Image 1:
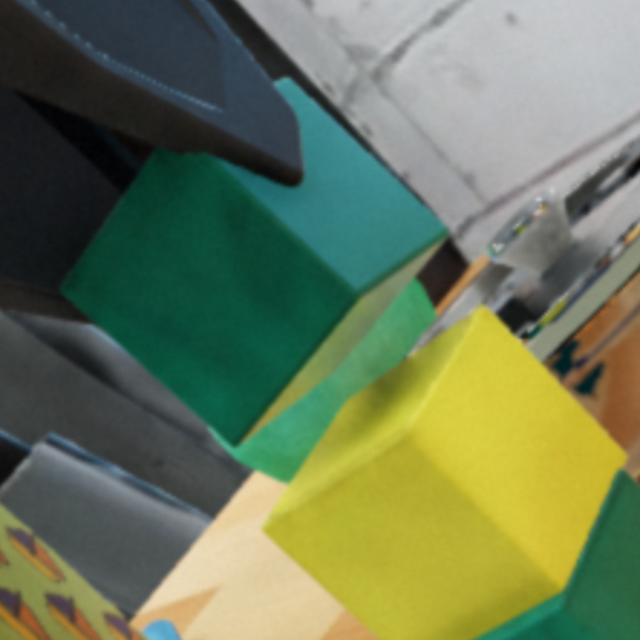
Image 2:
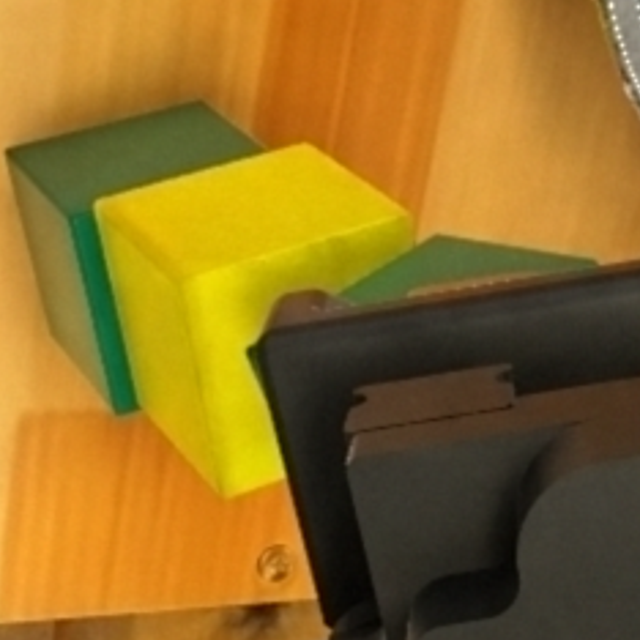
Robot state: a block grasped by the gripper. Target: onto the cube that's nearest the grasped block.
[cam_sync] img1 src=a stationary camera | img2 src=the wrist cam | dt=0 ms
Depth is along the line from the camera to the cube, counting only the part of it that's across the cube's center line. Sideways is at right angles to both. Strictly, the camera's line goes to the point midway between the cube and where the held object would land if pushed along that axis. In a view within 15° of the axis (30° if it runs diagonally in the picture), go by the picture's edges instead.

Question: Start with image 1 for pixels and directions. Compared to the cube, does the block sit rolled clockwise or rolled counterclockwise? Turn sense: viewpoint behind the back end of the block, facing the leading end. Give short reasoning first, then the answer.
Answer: Across its leading end, its midline runs from [286, 410] to [409, 262]
Matched to the cube, that would run from [294, 403] to [401, 268]
So it's rolled about 9° counterclockwise
Answer: counterclockwise
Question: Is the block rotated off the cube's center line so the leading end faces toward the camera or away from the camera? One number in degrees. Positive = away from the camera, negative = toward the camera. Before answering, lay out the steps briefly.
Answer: If it were straight, the block would be seen about 81° from end-on
It's seen about 96° from end-on
Its back end leans 96 - 81 = 15° away from the camera, so its leading end points toward the camera
Answer: -15
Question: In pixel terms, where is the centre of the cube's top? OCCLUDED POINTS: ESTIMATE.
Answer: [371, 413]
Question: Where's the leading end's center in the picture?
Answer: [346, 338]
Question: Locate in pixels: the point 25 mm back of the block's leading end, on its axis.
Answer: [198, 201]
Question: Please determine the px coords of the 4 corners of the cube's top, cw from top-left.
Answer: [344, 398], [484, 298], [403, 431], [255, 531]
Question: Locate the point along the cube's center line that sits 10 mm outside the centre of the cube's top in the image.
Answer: [314, 359]
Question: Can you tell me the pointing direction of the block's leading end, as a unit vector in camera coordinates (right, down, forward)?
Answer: [0.72, 0.68, 0.12]
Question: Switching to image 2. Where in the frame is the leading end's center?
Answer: [384, 396]
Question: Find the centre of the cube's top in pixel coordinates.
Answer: [317, 359]
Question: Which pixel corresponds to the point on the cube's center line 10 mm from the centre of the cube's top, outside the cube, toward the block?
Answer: [354, 392]
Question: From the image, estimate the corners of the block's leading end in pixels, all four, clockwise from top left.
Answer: [239, 348], [436, 230], [510, 438], [332, 562]
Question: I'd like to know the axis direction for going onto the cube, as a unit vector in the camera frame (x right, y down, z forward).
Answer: [-0.53, -0.45, 0.72]
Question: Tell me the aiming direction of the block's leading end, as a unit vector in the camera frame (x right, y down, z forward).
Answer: [-0.65, -0.21, 0.73]
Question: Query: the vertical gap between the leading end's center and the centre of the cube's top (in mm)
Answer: 8.8 mm
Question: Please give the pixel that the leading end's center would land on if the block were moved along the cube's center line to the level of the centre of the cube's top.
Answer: [351, 367]
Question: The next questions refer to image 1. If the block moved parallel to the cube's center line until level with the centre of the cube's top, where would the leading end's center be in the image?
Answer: [395, 386]
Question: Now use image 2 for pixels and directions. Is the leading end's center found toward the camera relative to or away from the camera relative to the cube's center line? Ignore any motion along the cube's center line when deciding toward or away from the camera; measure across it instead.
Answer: away
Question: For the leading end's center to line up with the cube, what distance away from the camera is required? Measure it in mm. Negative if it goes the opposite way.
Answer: -4.4
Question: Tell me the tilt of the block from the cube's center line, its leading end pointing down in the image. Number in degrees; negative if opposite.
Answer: 15
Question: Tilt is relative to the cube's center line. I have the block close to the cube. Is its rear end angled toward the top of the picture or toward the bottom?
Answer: Top
